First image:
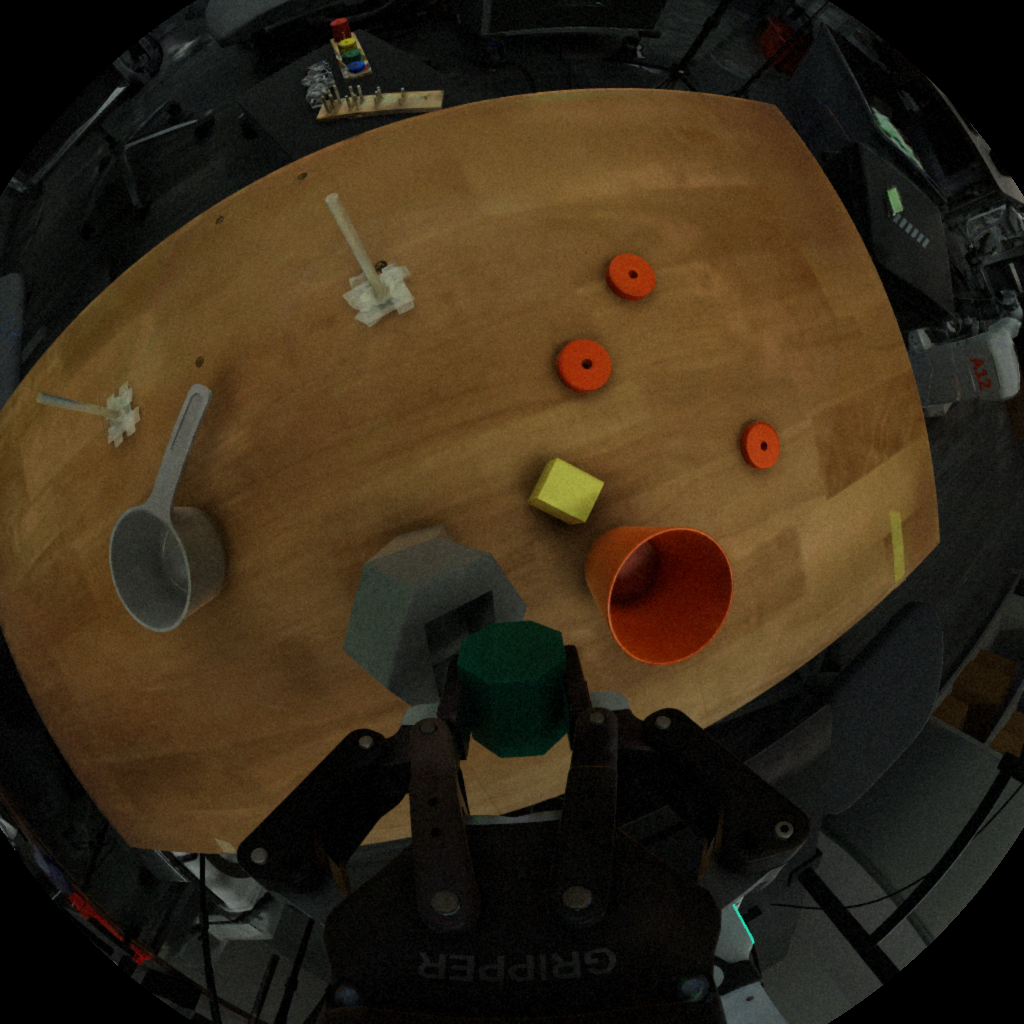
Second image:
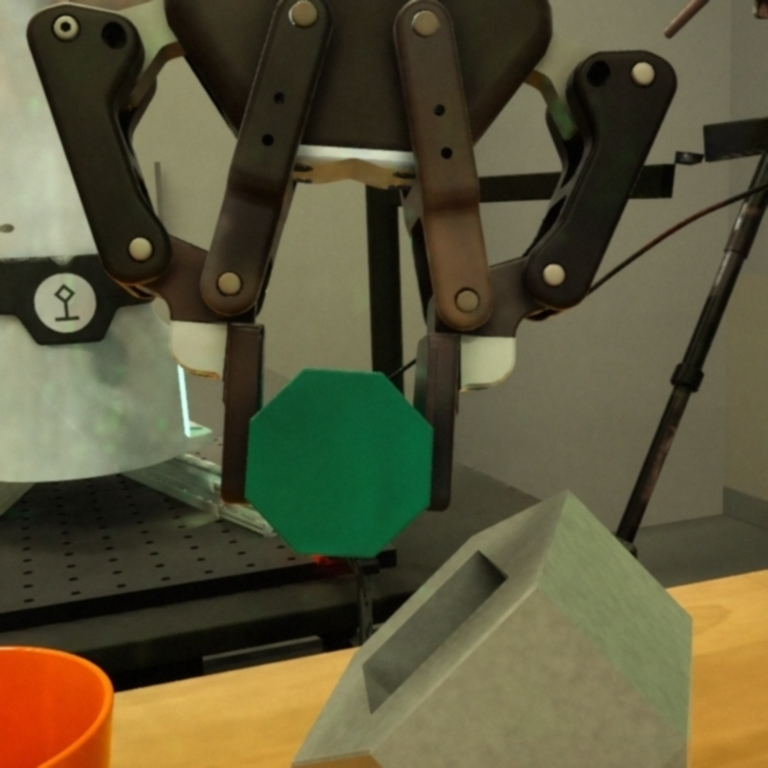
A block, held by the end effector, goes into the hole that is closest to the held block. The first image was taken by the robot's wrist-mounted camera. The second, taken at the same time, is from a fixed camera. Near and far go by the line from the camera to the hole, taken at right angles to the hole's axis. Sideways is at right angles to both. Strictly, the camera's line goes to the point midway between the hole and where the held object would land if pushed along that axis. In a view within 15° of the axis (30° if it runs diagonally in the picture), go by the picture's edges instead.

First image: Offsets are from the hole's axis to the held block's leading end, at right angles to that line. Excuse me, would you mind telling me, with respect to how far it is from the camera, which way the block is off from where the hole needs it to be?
Too near the camera
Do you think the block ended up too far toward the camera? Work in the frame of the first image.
Yes
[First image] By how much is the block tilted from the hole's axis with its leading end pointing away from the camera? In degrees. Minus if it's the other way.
2
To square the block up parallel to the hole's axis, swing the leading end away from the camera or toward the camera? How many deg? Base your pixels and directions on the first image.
toward, 2°
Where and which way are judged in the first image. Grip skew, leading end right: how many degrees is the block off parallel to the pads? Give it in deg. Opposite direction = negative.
-46
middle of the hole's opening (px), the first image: (465,644)
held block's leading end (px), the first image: (482,670)
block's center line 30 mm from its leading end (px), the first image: (539,700)
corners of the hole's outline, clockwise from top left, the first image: (423,624), (492,589), (499,659), (439,698)
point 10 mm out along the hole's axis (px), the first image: (480,652)
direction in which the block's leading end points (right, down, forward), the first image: [-0.71, -0.12, 0.69]
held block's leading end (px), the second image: (393,521)
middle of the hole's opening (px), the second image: (429,624)
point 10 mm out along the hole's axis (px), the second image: (398,592)
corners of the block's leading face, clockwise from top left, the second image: (356,538), (413,485), (435,500), (368,563)
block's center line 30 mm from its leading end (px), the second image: (300,420)
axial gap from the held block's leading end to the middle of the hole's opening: 22.4 mm
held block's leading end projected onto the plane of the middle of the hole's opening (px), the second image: (463,593)
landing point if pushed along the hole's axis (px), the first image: (447,650)
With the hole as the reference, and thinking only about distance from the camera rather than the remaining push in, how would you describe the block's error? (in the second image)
Closer to the camera than the target
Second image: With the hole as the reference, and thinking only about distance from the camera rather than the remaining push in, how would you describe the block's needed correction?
Further from the camera
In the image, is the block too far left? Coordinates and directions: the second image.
No
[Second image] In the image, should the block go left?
Yes
